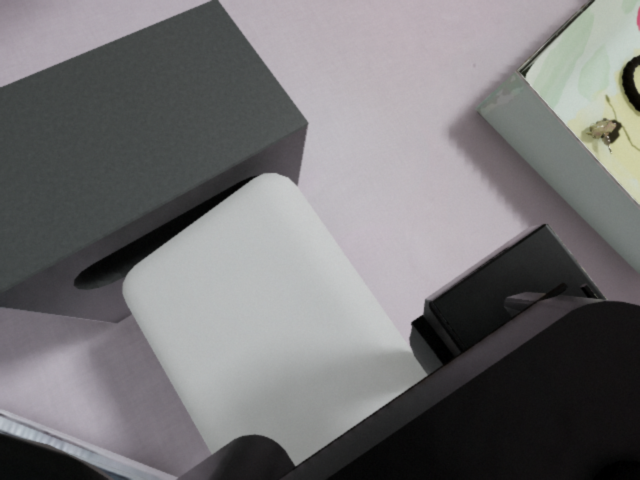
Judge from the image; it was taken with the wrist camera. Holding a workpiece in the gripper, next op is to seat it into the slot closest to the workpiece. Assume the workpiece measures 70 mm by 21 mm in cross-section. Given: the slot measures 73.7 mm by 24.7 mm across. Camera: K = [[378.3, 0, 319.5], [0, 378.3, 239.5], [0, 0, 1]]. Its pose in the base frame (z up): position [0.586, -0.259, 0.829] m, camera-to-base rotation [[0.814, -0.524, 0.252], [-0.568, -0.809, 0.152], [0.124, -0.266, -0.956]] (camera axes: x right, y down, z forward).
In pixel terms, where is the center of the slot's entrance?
(179, 231)
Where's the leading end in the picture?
(198, 222)
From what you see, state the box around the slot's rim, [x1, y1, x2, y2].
[74, 176, 267, 289]
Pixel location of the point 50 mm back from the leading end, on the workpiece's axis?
(277, 346)
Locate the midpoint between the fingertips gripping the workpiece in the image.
(343, 439)
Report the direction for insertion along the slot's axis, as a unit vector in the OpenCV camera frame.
[-0.57, -0.81, 0.15]
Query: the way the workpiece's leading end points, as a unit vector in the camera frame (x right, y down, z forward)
[-0.56, -0.81, 0.17]
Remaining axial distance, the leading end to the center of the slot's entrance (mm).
2.9 mm
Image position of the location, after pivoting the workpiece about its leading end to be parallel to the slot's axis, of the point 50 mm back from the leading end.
(278, 346)
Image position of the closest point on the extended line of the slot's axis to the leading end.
(183, 238)
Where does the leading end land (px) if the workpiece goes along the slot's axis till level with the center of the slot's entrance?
(194, 215)
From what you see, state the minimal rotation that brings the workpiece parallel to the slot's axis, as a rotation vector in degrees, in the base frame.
[1, 0, 1]
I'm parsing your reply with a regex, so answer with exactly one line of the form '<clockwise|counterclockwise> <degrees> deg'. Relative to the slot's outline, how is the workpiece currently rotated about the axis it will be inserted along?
counterclockwise 18.6 deg
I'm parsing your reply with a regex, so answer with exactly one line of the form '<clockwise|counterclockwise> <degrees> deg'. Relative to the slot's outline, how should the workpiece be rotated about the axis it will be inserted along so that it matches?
clockwise 18.6 deg
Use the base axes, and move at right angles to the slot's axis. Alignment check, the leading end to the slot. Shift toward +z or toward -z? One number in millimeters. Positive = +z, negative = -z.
-6.1
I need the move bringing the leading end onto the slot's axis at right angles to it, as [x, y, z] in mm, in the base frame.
[-7.1, 0.0, -6.1]
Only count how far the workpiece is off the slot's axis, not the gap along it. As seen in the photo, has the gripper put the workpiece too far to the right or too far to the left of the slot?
It has put it too far to the right.
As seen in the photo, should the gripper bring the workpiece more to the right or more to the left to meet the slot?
It should bring it more to the left.
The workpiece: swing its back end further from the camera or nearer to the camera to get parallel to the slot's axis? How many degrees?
further, 0.7°
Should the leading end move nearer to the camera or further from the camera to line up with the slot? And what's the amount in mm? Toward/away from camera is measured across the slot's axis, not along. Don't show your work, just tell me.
further, 6.2 mm
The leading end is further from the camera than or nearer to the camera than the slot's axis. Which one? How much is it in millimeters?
nearer, 6.2 mm
